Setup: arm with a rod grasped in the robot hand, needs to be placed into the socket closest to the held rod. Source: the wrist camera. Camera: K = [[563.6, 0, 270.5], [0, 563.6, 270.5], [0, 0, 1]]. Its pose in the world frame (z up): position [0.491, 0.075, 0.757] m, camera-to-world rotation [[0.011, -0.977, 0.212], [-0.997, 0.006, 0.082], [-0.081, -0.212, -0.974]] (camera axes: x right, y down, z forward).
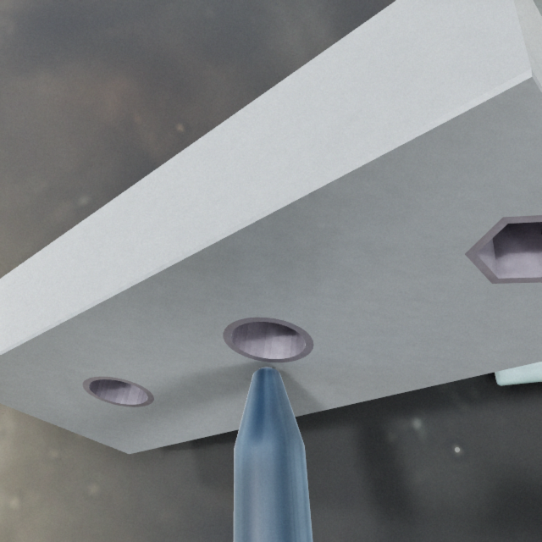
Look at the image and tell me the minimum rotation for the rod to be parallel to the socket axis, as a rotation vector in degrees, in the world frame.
[-4, -7, -8]

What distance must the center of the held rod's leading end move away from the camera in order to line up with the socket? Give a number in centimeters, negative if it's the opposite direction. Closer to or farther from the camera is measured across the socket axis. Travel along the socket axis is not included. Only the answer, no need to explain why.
-1.14

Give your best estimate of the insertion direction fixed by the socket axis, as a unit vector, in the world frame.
[0.91, -0.07, -0.41]

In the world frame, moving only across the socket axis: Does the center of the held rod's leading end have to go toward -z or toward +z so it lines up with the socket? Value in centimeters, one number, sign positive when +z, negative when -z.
1.04

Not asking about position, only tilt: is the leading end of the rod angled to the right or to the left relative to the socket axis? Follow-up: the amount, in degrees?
8 degrees left

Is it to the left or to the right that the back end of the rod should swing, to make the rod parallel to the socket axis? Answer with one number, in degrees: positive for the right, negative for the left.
-8

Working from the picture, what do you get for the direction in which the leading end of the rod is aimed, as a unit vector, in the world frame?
[0.85, 0.09, -0.52]

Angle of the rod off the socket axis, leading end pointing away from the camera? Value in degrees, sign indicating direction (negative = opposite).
9

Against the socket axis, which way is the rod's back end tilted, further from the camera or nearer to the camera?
Nearer

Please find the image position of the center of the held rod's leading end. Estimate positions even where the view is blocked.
(266, 372)

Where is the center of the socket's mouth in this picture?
(268, 341)

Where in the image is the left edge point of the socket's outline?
(230, 336)

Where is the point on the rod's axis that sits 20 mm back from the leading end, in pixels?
(269, 453)

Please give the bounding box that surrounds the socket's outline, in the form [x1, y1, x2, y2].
[231, 321, 305, 358]

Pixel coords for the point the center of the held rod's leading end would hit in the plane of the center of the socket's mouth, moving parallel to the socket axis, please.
(267, 364)
